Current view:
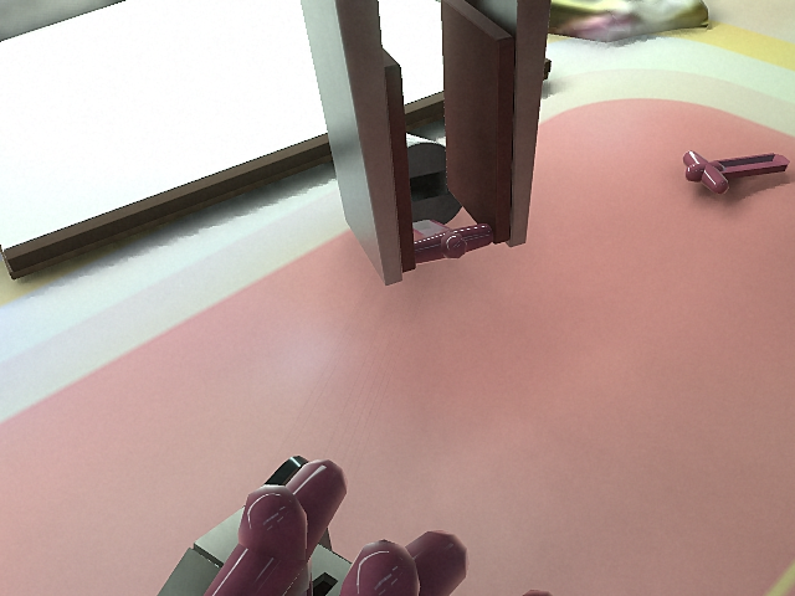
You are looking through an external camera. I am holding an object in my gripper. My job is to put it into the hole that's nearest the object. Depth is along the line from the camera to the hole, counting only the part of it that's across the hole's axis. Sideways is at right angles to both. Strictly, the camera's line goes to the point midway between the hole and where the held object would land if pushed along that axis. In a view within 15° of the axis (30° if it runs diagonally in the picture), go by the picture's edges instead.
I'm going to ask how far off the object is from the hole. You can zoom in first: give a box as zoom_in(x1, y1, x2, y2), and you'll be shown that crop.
zoom_in(300, 160, 480, 340)
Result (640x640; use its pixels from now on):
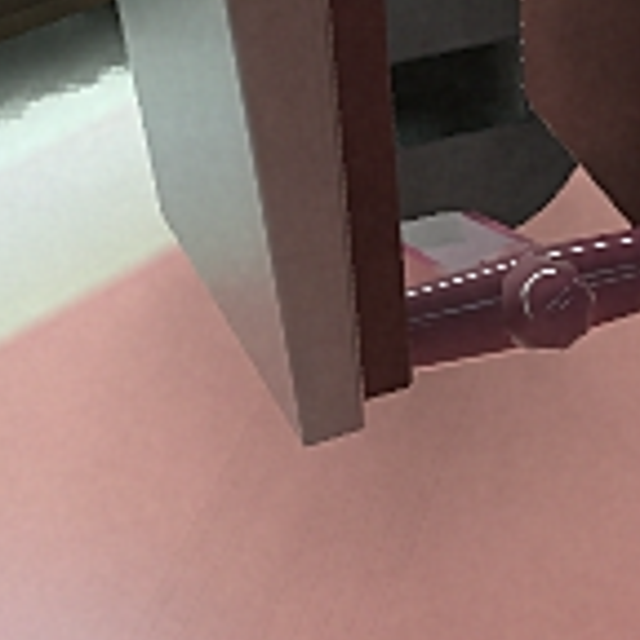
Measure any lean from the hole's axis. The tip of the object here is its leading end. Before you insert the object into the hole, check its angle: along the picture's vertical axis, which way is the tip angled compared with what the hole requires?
Down
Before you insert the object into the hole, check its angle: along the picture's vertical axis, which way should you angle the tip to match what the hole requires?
Up
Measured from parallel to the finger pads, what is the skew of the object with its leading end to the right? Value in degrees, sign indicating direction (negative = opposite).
5
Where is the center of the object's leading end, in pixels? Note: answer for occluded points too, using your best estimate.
(419, 235)
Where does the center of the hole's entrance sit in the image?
(448, 94)
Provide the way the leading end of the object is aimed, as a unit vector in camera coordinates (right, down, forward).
[-0.22, -0.22, 0.95]
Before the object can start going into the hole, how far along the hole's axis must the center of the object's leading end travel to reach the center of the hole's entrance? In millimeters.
3.2 mm
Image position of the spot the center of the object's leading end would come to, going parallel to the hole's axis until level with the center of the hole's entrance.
(407, 226)
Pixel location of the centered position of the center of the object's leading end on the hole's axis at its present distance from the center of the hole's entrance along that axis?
(461, 101)
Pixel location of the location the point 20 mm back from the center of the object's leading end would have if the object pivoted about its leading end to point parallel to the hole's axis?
(505, 296)
